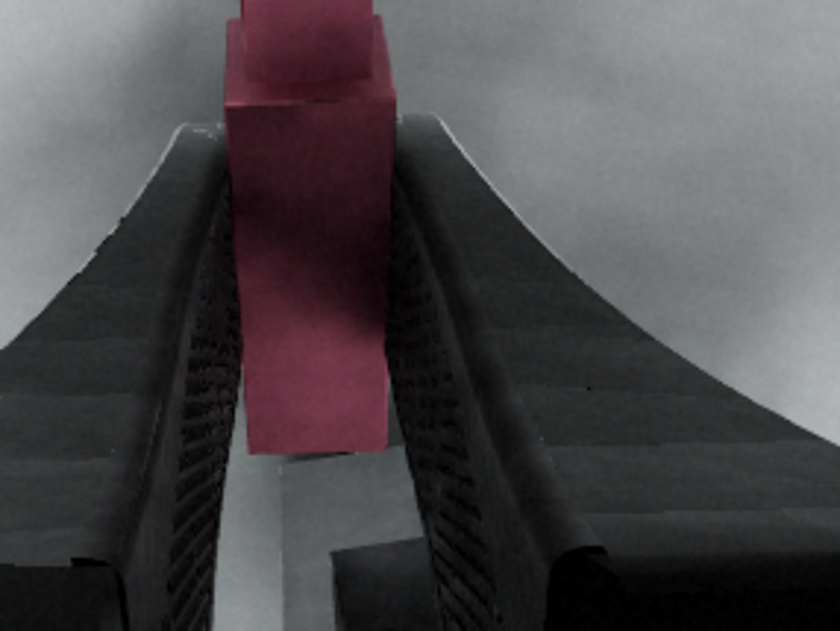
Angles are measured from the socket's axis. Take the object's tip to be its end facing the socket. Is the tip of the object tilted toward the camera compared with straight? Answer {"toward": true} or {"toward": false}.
{"toward": false}
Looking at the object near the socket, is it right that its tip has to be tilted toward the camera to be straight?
Yes
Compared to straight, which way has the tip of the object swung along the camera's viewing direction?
Away from the camera
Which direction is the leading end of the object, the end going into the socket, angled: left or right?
left
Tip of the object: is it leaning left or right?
Left.
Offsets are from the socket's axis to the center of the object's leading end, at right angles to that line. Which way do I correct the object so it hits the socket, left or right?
right
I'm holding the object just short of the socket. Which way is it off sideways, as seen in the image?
Left.
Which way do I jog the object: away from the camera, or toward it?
toward
